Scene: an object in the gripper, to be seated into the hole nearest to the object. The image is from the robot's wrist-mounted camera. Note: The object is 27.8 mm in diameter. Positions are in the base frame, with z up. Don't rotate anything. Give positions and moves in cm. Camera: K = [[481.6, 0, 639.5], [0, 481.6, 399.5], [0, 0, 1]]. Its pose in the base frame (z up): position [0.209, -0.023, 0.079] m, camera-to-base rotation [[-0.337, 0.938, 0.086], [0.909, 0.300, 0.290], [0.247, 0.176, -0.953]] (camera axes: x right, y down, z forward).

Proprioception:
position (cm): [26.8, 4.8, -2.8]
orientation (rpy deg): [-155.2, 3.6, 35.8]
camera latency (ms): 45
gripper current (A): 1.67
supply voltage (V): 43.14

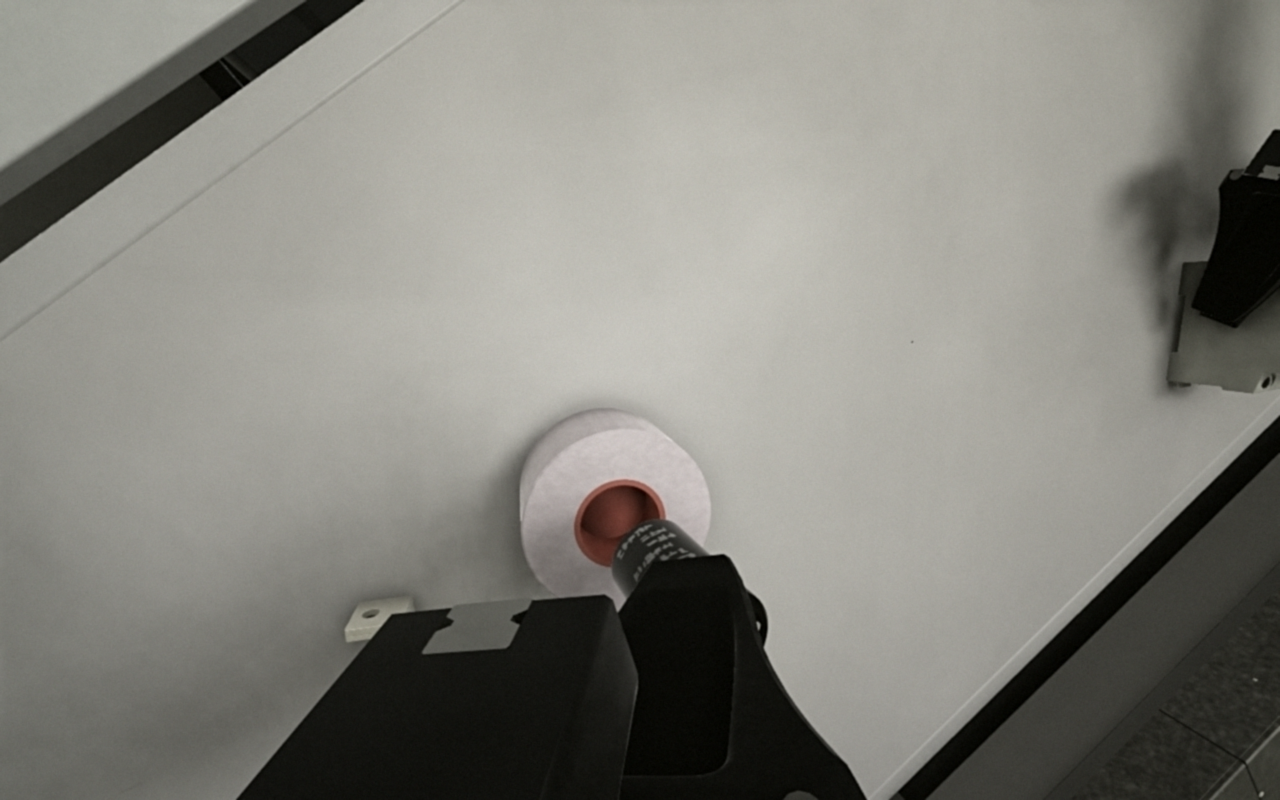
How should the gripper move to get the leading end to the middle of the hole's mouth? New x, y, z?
[27.1, 4.6, -6.0]
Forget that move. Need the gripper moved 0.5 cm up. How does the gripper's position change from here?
[0.0, 0.0, 0.5]
